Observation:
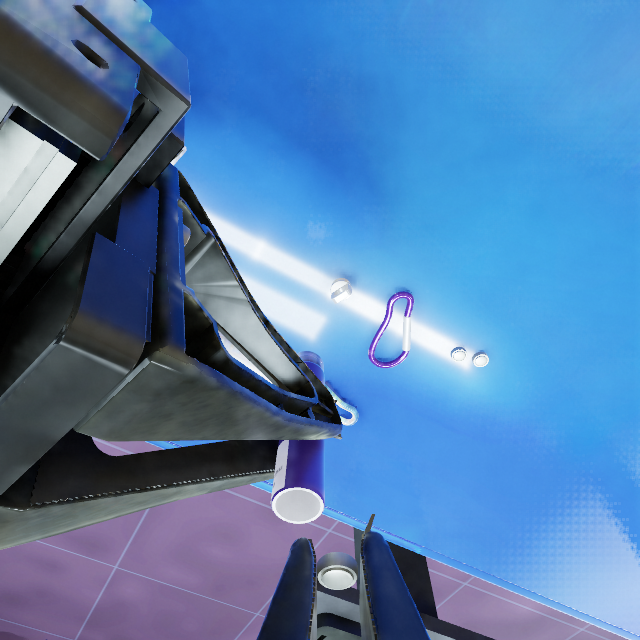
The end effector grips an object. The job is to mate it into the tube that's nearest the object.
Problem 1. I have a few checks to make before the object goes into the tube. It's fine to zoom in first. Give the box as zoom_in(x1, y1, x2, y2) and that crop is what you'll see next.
zoom_in(260, 430, 460, 630)
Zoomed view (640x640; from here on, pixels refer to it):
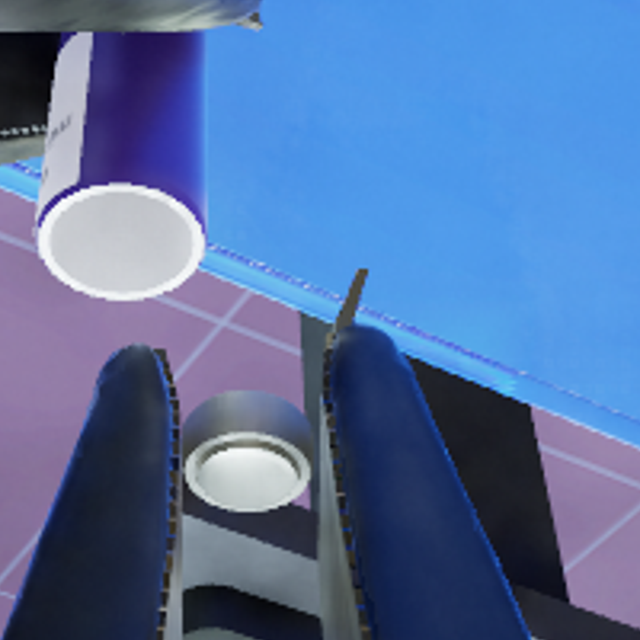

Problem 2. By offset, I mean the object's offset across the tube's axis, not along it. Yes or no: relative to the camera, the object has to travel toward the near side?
Yes

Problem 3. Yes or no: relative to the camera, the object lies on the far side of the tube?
Yes

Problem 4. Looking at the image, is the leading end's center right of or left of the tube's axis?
Right
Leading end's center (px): [246, 429]
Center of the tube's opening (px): [121, 242]
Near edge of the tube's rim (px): [121, 190]
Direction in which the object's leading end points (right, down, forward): [0.02, -0.46, 0.89]
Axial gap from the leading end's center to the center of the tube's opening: 12.5 mm
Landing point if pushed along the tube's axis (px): [244, 272]
